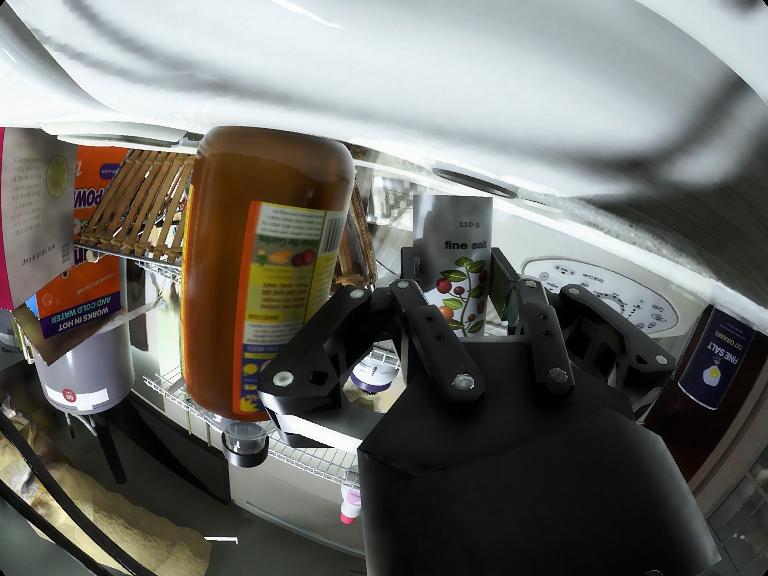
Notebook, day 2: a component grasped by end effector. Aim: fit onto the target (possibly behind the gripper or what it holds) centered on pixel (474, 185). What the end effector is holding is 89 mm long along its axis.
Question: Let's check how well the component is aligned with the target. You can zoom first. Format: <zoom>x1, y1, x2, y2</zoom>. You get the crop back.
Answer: <zoom>330, 150, 570, 390</zoom>
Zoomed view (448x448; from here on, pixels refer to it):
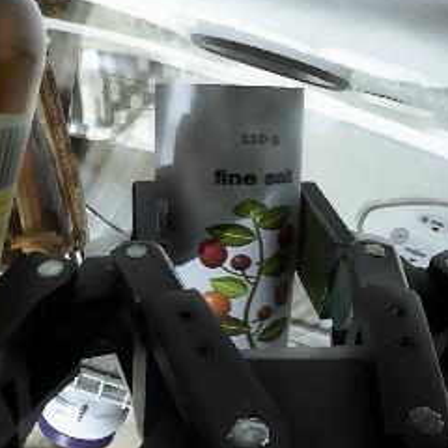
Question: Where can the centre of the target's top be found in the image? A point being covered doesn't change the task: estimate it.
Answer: (268, 65)
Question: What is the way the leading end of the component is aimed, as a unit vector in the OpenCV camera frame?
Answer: [-0.01, -0.96, -0.28]
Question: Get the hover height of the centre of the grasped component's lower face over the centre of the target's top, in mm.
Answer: 6.9 mm
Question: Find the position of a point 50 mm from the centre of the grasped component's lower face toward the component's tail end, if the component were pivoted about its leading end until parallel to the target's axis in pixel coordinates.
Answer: (177, 256)
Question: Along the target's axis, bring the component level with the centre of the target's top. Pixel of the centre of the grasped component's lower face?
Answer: (236, 60)
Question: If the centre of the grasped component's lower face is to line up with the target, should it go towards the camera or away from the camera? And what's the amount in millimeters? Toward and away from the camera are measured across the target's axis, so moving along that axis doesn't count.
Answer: Unclear from this view: probably between 38.0 mm towards and 14.0 mm towards. A closer look or another angle would help.
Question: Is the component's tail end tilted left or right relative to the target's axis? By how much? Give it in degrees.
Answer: right, 16 degrees
